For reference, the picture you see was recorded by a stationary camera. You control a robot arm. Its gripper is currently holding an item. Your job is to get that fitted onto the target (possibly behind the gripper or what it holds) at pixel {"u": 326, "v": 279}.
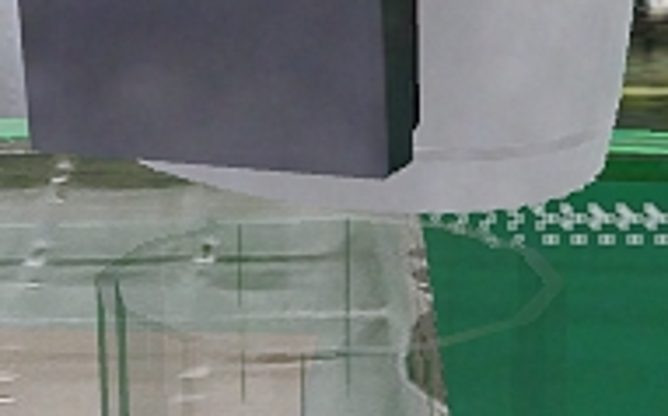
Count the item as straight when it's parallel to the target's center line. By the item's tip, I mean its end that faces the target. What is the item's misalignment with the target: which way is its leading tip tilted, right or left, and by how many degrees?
Left, 8 degrees

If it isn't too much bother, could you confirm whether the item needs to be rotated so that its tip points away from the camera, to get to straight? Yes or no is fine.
No

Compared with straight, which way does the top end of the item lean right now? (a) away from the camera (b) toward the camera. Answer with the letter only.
b
